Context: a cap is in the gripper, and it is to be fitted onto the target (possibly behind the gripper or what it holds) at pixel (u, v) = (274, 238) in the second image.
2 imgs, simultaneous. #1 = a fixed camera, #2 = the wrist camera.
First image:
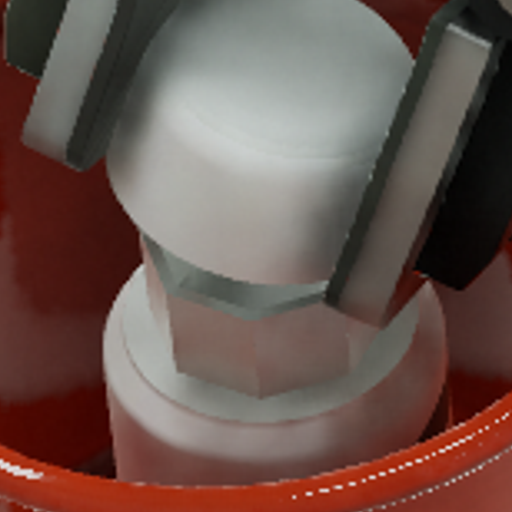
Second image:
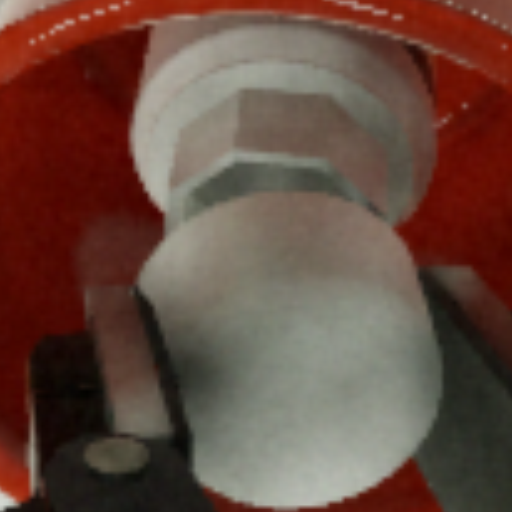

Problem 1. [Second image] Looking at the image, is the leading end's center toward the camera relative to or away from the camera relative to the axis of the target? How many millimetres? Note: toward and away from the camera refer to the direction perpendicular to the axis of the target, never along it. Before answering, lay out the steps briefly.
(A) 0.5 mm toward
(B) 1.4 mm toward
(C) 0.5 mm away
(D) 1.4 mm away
The second image: leading end at (273,312), target at (274,238)
The first image: leading end at (257,170), target at (264,231)
Let g be the gap along the axis, d the offset away from the second image's camera, and s the offset to the right in the second image
s ≈ 0.8 mm
In the second image it looks 8.1 mm out along the axis: 0.65 g + 0.76 d = 8.1
In the first image it looks 6.4 mm out along the axis: 0.7 g - 0.6 d - 0.38 s = 6.4
Solving: g = 10.8 mm, d = 1.4 mm
Answer: D

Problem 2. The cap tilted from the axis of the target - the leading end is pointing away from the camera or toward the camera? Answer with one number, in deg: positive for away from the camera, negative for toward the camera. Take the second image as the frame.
+7

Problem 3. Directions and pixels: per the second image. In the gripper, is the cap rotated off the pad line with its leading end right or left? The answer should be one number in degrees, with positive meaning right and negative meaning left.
0
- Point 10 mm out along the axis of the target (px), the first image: (257,165)
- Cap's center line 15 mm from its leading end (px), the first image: (286,71)
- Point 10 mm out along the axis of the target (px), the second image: (267,298)
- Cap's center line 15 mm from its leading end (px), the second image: (302,403)
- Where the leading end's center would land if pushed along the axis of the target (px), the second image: (279,248)
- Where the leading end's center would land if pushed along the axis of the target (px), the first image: (264,242)
